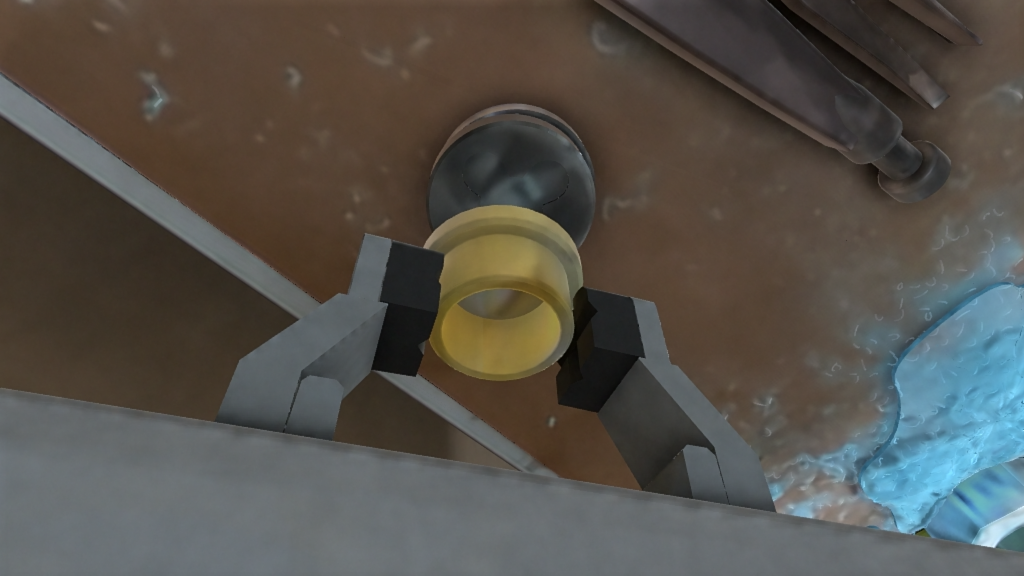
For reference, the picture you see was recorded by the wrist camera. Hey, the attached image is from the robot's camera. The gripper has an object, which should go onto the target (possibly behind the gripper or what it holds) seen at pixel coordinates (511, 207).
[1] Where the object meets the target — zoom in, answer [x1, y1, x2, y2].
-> [310, 60, 790, 540]
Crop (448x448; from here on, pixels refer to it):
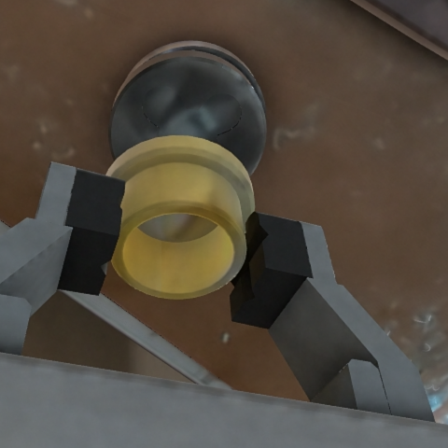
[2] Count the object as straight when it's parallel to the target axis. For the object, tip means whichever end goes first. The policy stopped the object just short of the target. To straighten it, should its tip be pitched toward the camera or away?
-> Its tip should be pitched away from the camera.
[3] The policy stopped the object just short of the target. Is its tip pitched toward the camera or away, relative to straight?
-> Its tip is pitched toward the camera.
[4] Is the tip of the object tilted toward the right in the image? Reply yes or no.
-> yes
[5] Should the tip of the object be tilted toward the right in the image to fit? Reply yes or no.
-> no
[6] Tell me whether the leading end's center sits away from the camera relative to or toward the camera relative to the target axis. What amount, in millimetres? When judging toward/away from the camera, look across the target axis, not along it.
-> toward, 5.9 mm
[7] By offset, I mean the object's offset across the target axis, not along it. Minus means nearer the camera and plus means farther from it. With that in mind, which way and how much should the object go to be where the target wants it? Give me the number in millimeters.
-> +5.9 mm
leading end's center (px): [177, 199]
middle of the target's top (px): [188, 137]
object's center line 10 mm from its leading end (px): [177, 229]
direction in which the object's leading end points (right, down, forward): [-0.03, -0.64, 0.77]
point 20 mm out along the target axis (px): [191, 162]
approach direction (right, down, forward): [-0.05, -0.46, 0.89]
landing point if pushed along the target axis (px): [171, 121]
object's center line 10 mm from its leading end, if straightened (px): [178, 221]
